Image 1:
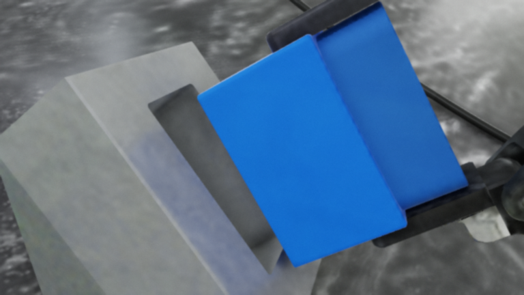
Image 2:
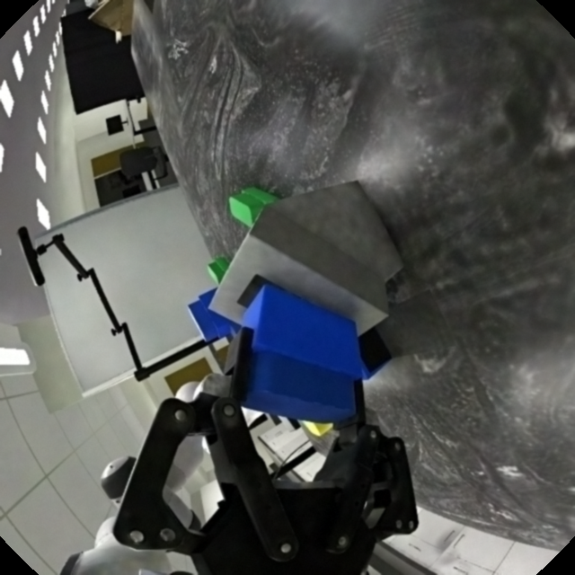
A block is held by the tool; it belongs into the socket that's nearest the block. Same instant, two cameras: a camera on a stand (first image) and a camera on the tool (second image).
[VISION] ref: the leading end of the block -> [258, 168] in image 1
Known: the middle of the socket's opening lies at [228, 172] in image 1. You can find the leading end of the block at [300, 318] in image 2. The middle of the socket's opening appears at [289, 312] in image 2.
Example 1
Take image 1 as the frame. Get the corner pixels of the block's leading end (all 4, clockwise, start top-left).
[195, 96], [226, 78], [307, 225], [295, 269]
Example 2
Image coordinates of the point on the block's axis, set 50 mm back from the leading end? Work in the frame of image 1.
[397, 104]
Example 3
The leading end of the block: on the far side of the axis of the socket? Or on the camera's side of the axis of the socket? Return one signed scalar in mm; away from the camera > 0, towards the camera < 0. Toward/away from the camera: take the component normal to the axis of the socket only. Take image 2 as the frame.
-4.1
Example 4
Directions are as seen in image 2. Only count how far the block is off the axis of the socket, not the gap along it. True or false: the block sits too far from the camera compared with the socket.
False
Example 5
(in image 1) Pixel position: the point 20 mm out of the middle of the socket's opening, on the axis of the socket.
[275, 143]
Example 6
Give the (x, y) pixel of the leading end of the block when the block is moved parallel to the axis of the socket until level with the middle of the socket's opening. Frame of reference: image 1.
[243, 177]
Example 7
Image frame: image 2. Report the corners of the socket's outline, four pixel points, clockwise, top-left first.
[256, 273], [344, 321], [316, 342], [236, 302]
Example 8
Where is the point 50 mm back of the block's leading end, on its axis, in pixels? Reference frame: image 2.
[298, 395]
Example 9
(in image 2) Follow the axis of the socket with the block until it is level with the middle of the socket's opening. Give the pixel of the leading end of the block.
[302, 310]
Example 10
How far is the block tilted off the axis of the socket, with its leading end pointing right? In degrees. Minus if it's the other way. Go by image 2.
-7.2
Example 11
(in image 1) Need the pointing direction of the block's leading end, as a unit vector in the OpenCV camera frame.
[-0.85, 0.41, 0.34]
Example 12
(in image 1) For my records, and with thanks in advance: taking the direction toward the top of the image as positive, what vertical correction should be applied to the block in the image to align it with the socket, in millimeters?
+4.1 mm
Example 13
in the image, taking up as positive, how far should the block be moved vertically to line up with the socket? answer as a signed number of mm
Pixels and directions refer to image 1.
+4.1 mm
